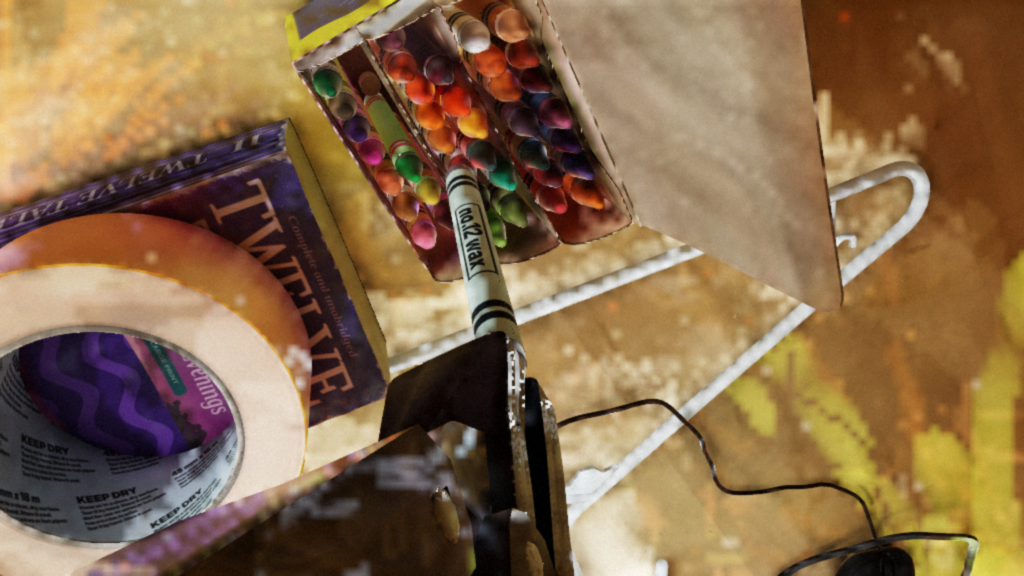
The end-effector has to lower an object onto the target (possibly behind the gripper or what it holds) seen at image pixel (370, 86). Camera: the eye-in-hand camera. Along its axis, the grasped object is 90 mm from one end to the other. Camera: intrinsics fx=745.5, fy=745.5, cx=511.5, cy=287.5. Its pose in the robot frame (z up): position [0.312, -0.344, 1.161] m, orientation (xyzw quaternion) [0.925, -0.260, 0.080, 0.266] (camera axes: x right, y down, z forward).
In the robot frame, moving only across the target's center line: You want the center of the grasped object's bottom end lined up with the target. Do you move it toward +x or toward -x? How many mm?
-x, 8.0 mm
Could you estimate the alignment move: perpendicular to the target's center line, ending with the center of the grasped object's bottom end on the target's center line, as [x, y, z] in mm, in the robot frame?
[-8.0, 7.2, 0.0]
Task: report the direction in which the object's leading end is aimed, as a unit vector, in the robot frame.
[0.15, -0.01, -0.99]
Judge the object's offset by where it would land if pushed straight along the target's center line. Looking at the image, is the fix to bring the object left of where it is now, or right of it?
The fix is to bring it left.
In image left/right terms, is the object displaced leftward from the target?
No
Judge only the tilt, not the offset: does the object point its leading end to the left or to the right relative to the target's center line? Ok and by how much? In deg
right, 8°
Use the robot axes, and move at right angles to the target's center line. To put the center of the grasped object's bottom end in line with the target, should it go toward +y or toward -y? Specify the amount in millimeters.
+y, 7.2 mm
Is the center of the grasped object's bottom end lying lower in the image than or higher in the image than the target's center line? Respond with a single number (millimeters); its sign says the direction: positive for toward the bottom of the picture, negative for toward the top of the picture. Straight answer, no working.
2.7
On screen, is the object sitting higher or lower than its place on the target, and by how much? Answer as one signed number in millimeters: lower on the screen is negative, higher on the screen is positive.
-2.7 mm
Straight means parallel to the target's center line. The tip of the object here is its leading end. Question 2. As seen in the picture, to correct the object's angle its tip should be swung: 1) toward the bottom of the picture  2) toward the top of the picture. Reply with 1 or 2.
1
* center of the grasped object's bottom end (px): (459, 177)
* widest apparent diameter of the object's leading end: 30 px
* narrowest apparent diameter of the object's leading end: 27 px
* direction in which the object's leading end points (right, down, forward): [-0.15, -0.51, 0.84]
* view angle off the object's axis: 23°
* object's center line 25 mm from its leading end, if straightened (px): (484, 212)
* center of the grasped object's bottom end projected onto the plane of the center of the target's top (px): (399, 91)
